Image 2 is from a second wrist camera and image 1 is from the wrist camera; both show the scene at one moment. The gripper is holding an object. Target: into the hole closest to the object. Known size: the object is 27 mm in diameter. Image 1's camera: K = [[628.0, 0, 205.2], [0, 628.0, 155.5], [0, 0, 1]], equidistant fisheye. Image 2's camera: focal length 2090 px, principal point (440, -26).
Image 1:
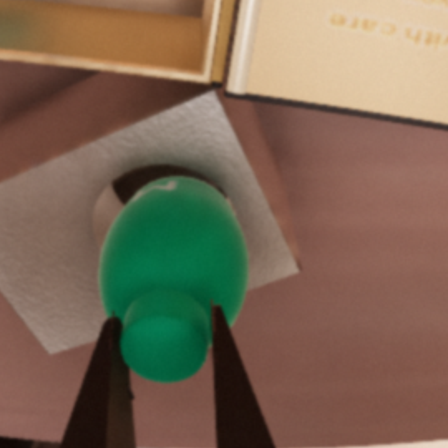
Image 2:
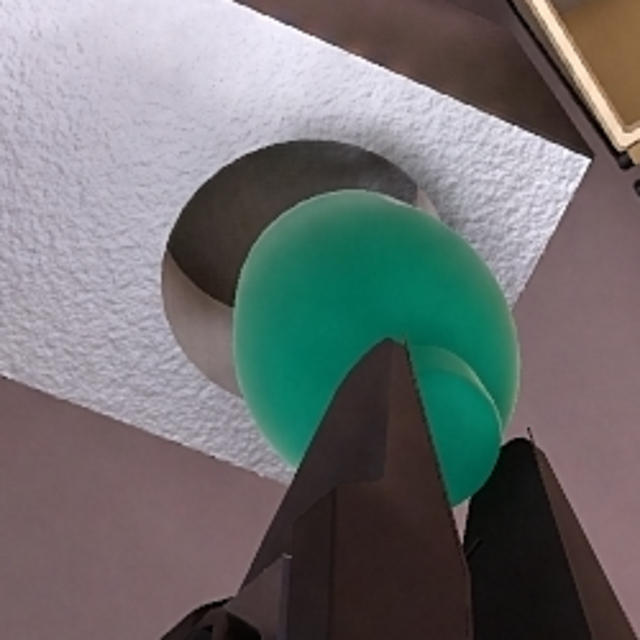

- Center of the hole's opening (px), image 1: (164, 228)
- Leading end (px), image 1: (179, 226)
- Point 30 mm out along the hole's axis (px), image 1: (153, 325)
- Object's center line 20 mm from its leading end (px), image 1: (172, 278)
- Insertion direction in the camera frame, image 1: [0.01, -0.45, 0.89]
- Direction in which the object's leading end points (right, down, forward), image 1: [0.02, -0.35, 0.93]
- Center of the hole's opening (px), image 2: (307, 276)
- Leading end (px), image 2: (345, 294)
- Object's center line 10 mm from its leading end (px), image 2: (362, 326)
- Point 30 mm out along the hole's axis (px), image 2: (337, 403)
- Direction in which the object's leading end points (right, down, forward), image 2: [-0.22, -0.17, 0.96]
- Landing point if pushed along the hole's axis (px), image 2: (342, 285)
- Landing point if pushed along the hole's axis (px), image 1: (180, 220)
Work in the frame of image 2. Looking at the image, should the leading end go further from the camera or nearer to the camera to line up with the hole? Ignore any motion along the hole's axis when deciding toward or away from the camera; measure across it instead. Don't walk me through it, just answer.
Nearer
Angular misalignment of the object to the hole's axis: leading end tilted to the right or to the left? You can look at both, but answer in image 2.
Left
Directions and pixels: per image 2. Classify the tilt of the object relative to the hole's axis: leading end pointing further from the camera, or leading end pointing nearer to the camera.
Further
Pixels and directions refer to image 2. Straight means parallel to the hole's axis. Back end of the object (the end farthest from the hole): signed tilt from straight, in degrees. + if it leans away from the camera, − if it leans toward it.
-3°
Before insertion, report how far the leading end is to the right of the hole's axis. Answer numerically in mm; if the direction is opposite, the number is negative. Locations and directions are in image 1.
3
